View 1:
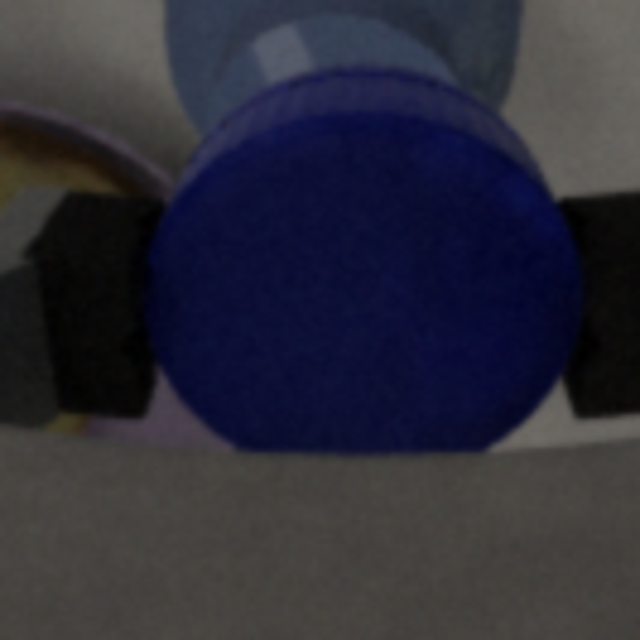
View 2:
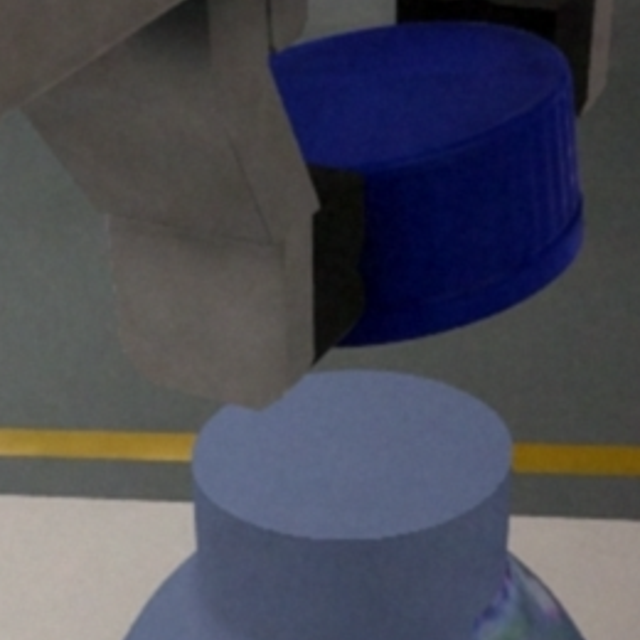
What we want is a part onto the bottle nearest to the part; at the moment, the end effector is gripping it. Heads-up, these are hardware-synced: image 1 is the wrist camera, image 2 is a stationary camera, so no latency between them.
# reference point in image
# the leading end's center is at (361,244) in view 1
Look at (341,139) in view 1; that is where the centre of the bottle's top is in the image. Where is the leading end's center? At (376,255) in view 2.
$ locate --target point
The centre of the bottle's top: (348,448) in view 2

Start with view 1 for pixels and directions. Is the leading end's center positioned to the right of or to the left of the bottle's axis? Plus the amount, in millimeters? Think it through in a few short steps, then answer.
Leading end at (361,244), bottle at (341,139)
Gap along the axis ≈ 23.6 mm
Pushed straight on, it lands at (358,152)
Its miss has a component of 17.4 px to the right
Scale that way ≈ 7.74 px/mm
Offset = 17.4 / 7.74 = 2.2 mm
Final answer: 2.2 mm right

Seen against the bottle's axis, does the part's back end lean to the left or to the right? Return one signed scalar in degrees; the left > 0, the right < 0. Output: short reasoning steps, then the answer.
Leading end at (361,244)
10 mm back along its center line: (361,284)
If it were straight, that would be at (363,295)
The difference has a component of 1.5 px to the left
At about 10.48 px/mm, that's 1.5 / 10.48 = 0.1 mm
Its back end leans asin(0.1 / 10) = 1° that way, so its leading end points to the right
Final answer: +1

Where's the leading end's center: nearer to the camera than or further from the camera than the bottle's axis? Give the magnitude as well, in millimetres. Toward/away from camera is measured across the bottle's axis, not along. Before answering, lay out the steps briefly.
View 1: leading end at (361,244), bottle at (341,139)
View 2: leading end at (376,255), bottle at (348,448)
Let g be the gap along the axis, d the offset away from view 1's camera, and s the offset to the right in view 1
s ≈ 2.3 mm
In view 1 it looks 11.4 mm out along the axis: 0.41 g + 0.91 d - 0.02 s = 11.4
In view 2 it looks 20.1 mm out along the axis: 0.82 g - 0.26 d + 0.5 s = 20.1
Solving: g = 23.7 mm, d = 1.9 mm
Final answer: 1.9 mm further

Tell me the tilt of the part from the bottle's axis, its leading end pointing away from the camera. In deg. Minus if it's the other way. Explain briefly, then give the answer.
If it were straight, the part would be seen about 31° from end-on
It's seen about 23° from end-on
Its back end leans 31 - 23 = 8° nearer to the camera, so its leading end points further from the camera
Final answer: +8

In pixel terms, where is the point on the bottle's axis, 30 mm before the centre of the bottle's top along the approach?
(339,260)

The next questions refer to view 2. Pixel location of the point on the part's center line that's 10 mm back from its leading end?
(364,166)

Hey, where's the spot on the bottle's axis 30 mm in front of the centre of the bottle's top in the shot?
(349,205)

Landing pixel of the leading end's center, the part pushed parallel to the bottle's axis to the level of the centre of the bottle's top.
(373,442)

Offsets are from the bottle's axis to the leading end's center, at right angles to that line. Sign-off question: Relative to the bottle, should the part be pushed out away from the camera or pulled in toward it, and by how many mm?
In toward the camera, 1.2 mm

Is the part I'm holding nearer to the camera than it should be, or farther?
It's farther than it should be.

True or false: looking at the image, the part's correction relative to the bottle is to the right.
False
